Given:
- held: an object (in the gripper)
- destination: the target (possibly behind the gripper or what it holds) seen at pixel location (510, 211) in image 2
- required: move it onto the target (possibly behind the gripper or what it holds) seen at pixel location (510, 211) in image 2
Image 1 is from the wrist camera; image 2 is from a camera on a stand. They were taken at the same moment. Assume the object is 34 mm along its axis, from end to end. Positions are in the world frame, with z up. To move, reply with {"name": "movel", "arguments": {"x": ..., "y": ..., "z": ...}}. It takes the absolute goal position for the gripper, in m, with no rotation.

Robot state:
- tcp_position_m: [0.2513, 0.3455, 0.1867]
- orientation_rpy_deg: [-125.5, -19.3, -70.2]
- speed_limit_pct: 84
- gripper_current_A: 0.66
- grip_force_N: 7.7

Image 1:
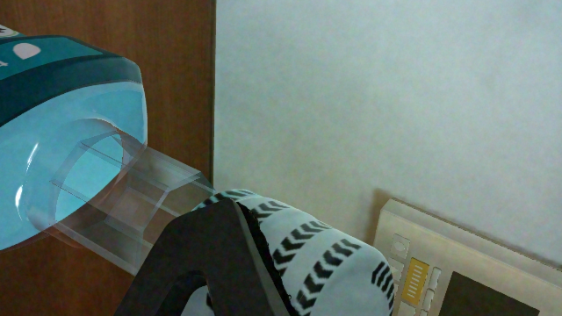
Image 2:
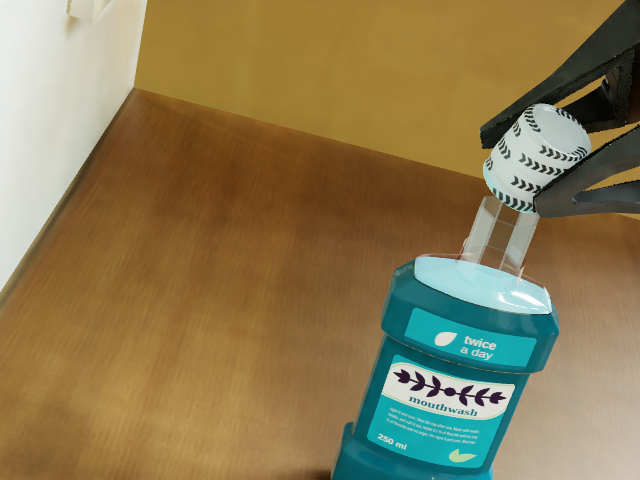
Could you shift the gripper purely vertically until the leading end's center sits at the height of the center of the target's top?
{"name": "movel", "arguments": {"x": 0.2513, "y": 0.3455, "z": 0.1762}}
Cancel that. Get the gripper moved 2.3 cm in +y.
{"name": "movel", "arguments": {"x": 0.2513, "y": 0.3685, "z": 0.1867}}
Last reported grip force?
7.7 N
